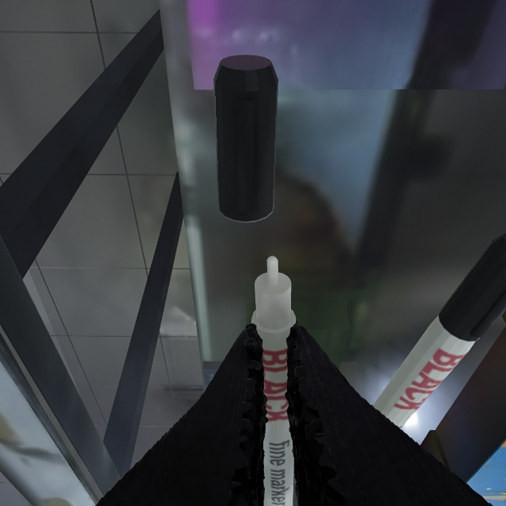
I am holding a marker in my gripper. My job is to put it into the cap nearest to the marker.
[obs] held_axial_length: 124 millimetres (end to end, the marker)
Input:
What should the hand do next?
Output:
Tilt the marker's rear end 3 deg left and 5 deg to the far side, pivoting on its leading end. Shift the marker 5.2 mm left and 3.3 mm to the far side. Then push it straight in.

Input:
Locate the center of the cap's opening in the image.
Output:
x=246, y=207

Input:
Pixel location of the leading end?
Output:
x=272, y=256

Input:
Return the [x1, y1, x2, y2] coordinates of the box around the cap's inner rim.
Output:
[222, 194, 269, 221]

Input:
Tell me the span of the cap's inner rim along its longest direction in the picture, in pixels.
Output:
47 px

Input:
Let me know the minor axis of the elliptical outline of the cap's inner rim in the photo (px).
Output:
26 px

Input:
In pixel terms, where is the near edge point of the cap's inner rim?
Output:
x=245, y=221

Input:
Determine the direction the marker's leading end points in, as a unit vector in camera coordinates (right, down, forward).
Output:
[-0.05, -0.82, -0.57]

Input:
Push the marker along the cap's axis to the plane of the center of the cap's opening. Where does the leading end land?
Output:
x=274, y=218

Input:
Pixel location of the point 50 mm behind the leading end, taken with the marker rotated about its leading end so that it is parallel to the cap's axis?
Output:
x=265, y=394
